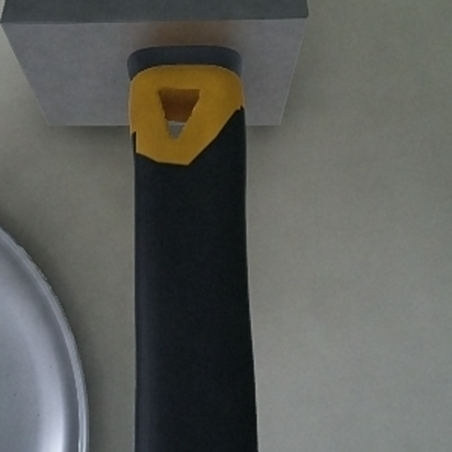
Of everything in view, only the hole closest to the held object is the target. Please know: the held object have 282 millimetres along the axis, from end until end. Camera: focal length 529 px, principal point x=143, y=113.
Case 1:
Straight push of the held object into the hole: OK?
No. Swing the held object's rear end 5.7 deg toward the viewer, pivoting on its leading end. Then guide it straight in.
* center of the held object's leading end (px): x=185, y=75
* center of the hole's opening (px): x=184, y=70
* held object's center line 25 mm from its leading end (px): x=185, y=149
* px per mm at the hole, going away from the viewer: 1.9
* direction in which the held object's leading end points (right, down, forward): [0.03, -0.90, 0.44]
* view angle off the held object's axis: 60.1 deg
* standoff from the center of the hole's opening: 2.2 mm
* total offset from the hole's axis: 0.3 mm
